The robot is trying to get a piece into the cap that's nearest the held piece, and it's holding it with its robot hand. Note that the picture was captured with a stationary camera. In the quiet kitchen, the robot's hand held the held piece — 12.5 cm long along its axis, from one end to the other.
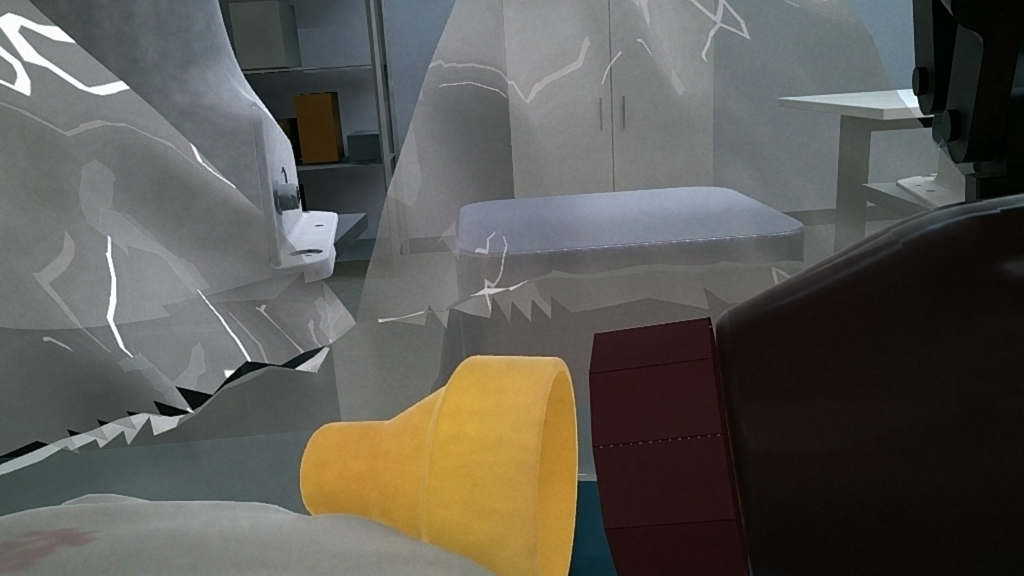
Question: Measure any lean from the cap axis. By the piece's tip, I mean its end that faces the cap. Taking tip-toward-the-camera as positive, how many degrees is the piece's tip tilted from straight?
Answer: -4 degrees

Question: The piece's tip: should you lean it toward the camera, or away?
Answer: toward

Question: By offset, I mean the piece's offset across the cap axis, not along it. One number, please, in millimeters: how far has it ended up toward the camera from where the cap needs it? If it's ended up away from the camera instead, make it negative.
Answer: +22.6 mm

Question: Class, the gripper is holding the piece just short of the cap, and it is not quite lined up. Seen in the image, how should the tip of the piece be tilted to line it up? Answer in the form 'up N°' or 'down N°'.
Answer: up 8°

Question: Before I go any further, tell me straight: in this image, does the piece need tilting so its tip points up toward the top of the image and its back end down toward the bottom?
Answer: Yes

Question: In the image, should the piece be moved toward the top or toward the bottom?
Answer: Bottom

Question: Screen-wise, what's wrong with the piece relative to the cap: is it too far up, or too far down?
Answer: It's too far up on the screen.

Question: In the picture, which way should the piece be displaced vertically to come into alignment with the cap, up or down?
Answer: Down
